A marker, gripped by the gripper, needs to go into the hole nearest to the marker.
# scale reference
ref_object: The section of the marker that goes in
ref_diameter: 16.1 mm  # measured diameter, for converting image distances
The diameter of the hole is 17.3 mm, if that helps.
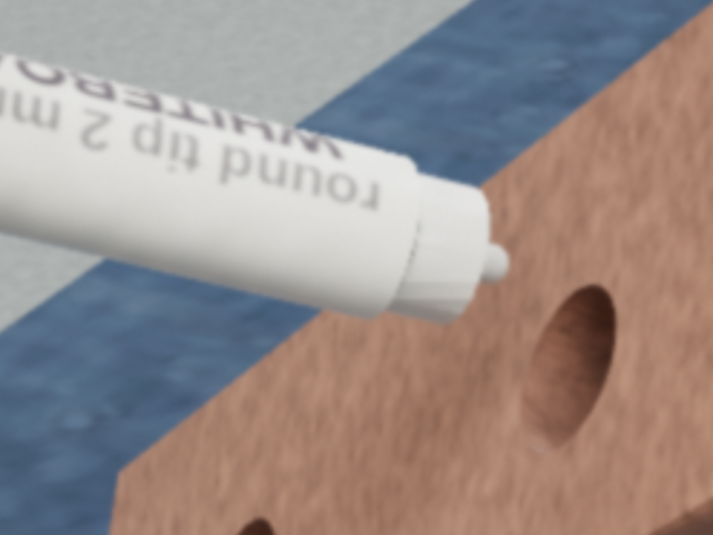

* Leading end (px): [507, 268]
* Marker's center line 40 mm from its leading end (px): [120, 173]
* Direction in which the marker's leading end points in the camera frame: [0.92, 0.21, 0.33]
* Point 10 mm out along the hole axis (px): [480, 336]

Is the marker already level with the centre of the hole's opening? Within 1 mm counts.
No
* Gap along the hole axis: 9.9 mm
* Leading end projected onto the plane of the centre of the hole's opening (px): [593, 300]

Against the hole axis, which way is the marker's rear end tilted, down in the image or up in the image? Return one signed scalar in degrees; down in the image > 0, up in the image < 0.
6

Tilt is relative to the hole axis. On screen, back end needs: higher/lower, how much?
Higher, 6°

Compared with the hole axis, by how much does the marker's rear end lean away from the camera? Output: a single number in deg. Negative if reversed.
2

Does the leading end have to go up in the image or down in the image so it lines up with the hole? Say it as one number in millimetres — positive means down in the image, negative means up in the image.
7.0

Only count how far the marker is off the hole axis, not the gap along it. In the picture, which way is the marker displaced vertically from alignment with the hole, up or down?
Up
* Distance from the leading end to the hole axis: 7.0 mm
